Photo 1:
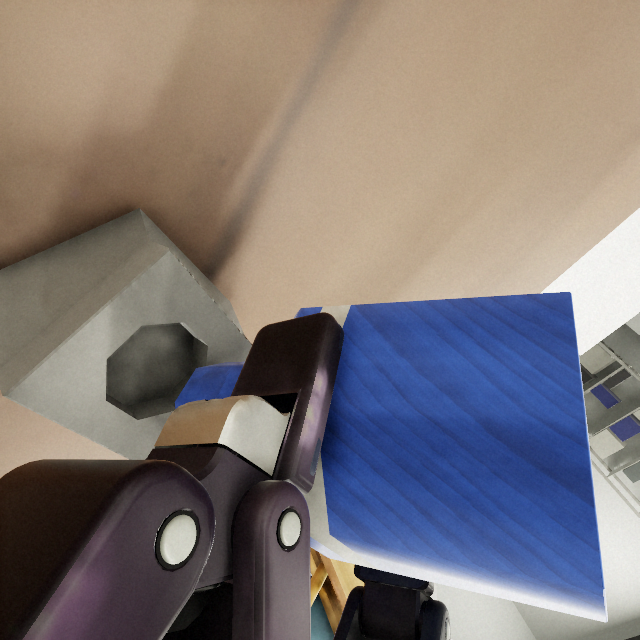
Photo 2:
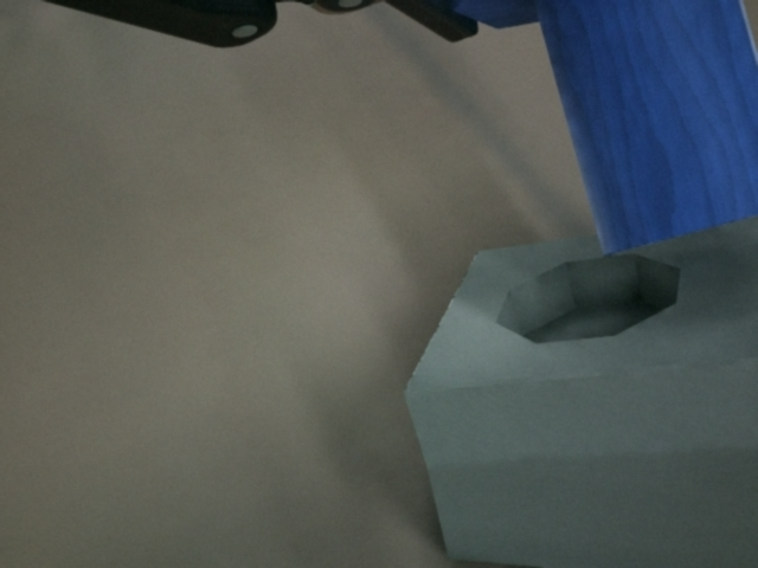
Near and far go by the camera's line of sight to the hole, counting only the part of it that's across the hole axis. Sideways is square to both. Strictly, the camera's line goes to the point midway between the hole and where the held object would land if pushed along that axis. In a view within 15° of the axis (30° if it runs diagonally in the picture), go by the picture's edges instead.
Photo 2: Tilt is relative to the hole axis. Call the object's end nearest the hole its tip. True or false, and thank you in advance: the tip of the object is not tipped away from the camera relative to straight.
True

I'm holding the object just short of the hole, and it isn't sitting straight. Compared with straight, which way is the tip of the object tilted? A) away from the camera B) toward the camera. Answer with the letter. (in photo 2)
B

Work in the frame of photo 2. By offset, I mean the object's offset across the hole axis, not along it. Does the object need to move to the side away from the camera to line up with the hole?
Yes

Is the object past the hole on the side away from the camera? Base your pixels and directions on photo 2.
No

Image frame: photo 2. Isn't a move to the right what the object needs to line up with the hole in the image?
No

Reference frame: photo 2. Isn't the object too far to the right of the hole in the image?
Yes

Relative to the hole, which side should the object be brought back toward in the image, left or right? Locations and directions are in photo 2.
Left

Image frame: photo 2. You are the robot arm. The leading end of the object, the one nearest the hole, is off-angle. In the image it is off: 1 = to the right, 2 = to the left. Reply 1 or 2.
1

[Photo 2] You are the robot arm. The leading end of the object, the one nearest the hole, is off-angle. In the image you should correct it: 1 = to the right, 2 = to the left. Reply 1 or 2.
2

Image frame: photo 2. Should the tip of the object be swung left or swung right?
It should be swung left.
